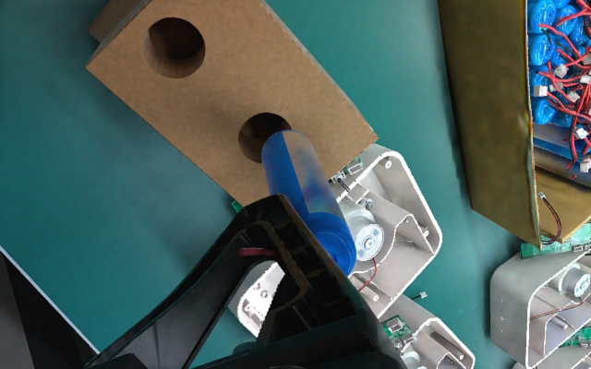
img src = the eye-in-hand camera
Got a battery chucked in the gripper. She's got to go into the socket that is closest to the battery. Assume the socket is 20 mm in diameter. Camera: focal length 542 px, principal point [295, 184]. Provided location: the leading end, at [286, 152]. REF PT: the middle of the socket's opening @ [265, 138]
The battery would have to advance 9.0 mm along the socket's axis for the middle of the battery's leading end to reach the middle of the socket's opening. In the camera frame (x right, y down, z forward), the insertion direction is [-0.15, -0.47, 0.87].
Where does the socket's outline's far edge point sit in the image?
[273, 162]
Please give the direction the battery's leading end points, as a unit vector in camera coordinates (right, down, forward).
[-0.15, -0.46, 0.88]
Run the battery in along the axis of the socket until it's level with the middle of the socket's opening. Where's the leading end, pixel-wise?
[283, 142]
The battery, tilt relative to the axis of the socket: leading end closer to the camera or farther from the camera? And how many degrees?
0°
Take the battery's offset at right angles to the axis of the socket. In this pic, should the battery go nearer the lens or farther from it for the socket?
Nearer
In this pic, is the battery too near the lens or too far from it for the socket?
Too far
